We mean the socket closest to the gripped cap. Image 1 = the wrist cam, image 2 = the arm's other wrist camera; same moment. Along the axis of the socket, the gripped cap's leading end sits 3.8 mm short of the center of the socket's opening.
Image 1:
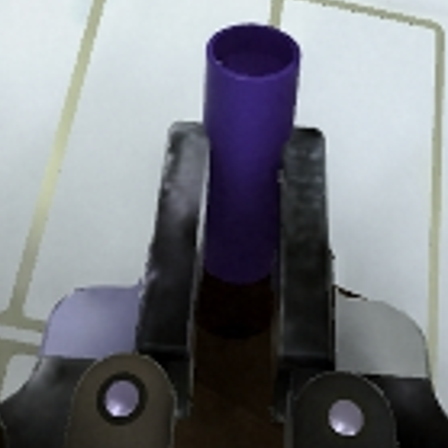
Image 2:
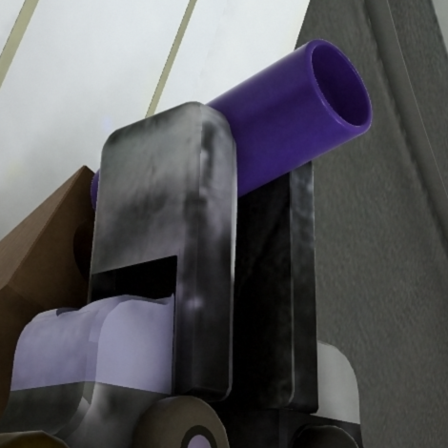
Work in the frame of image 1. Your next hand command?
Swing the gripped cap's back end 3 deg to the left and 8 deg further from the camera, pivoting on its leading end. Shift the gripped cap 0.7 mm to the left and 8.2 mm nearer to the camera. Then slide it straight in.
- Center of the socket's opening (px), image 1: (235, 301)
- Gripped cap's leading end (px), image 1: (238, 249)
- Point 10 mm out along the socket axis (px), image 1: (234, 255)
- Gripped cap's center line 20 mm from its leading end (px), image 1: (244, 167)
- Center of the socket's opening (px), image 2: (114, 259)
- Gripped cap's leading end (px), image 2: (125, 204)
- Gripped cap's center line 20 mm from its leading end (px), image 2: (212, 155)
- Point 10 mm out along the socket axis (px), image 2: (153, 229)
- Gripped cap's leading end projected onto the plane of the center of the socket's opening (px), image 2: (111, 216)
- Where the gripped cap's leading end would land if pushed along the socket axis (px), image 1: (238, 266)
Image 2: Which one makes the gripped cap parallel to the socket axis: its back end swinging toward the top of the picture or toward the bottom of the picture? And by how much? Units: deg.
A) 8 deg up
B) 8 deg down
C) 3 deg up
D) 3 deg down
A
